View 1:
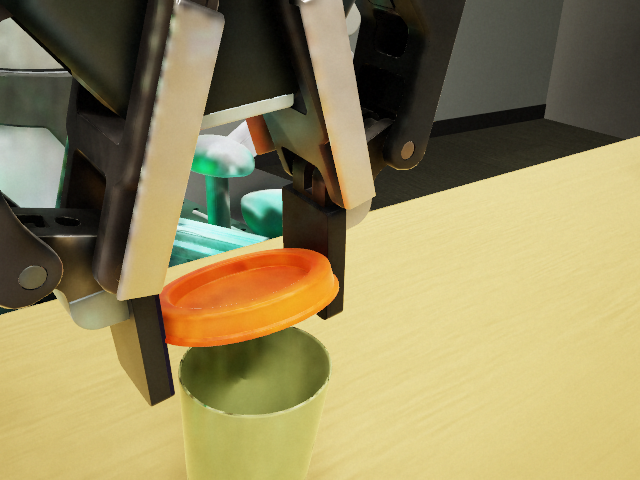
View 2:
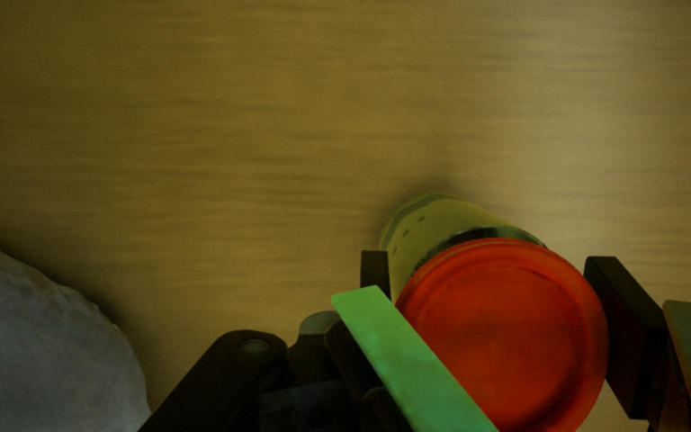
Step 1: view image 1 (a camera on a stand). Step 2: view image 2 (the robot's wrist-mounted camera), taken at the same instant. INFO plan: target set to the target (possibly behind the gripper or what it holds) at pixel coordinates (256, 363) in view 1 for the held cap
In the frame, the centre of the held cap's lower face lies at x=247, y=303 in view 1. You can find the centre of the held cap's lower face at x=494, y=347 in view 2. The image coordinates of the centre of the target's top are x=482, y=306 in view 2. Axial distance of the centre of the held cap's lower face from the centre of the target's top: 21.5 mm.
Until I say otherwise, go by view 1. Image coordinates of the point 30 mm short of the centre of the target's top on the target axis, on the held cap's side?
x=254, y=270
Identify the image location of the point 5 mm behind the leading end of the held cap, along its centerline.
x=243, y=286
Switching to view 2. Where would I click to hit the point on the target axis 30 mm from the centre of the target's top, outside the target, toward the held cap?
x=520, y=359
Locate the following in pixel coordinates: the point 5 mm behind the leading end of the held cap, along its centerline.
x=500, y=352
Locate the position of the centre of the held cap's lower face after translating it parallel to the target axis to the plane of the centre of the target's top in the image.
x=471, y=311
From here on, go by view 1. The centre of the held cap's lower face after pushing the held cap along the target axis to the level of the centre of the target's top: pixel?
x=249, y=369
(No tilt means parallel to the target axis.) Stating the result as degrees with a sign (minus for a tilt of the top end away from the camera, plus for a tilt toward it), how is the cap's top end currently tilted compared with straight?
-11.4°
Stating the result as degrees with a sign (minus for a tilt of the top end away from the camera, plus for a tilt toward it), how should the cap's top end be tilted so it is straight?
+11.4°
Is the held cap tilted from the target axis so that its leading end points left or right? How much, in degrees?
11.7 degrees right
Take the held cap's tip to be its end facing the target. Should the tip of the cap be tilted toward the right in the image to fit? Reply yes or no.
no
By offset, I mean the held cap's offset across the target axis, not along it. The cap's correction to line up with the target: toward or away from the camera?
Away
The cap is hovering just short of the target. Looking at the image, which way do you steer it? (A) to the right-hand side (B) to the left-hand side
A
